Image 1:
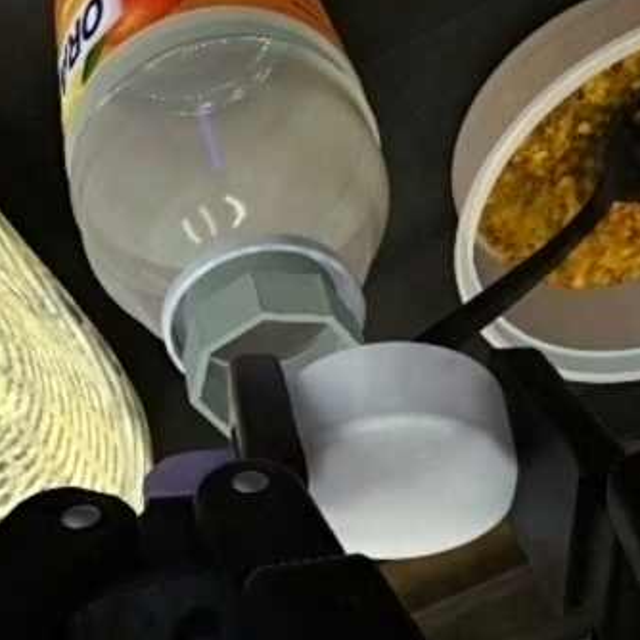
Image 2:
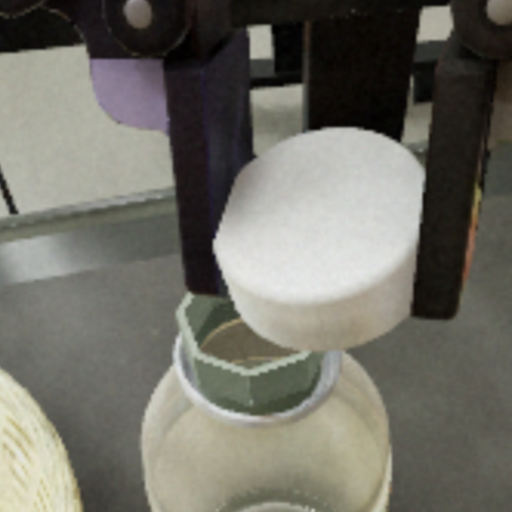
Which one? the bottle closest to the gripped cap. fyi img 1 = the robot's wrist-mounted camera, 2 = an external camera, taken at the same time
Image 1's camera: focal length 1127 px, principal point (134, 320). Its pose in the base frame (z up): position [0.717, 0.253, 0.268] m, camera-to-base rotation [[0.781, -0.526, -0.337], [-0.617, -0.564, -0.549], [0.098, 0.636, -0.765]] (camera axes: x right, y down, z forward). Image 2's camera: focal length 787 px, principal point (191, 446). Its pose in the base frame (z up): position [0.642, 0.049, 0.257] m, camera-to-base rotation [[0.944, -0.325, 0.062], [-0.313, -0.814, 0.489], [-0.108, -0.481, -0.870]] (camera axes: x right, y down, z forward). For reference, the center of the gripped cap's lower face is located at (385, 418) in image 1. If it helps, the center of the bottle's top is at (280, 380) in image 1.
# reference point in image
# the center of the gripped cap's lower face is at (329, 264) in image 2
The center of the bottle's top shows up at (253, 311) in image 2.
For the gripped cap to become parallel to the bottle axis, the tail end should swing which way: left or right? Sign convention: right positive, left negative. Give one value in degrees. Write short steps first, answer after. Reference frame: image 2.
Leading end at (329, 264)
10 mm back along its center line: (320, 225)
If it were straight, that would be at (332, 221)
The difference has a component of 11.6 px left
At about 6.46 px/mm, that's 11.6 / 6.46 = 1.8 mm
Its tail end leans asin(1.8 / 10) = 10° that way, so its leading end points right
So: 10
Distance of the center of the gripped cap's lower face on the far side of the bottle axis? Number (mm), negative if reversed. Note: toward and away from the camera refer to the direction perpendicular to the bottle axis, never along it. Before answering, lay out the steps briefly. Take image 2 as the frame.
Image 2: leading end at (329, 264), bottle at (253, 311)
Image 1: leading end at (385, 418), bottle at (280, 380)
Let g be the gap along the axis, d the offset away from image 2's camera, and s the offset to the right in image 2
s ≈ 13.3 mm
In image 2 it looks 6.6 mm out along the axis: 0.62 g + 0.78 d - 0.06 s = 6.6
In image 1 it looks 9.6 mm out along the axis: 0.7 g - 0.71 d = 9.6
Solving: g = 12.9 mm, d = -0.8 mm
So: -0.8
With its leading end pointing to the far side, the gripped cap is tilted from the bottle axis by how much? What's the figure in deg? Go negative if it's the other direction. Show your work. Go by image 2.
If it were straight, the gripped cap would be seen about 42° from end-on
It's seen about 38° from end-on
Its tail end leans 42 - 38 = 4° to the near side, so its leading end points to the far side
So: 4
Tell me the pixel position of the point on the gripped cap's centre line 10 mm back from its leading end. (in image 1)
(392, 474)
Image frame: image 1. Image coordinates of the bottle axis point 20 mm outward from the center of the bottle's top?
(307, 475)
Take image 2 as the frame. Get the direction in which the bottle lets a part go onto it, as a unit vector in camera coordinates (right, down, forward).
[0.11, 0.48, 0.87]
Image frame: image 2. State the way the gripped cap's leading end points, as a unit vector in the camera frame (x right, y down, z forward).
[0.29, 0.41, 0.86]
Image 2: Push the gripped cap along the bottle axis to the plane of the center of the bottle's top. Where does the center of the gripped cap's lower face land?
(326, 313)
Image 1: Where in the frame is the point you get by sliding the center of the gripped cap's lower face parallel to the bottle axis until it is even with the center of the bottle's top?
(363, 361)
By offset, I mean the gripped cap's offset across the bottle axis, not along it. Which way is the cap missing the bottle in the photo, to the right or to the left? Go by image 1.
It's missing it to the right.
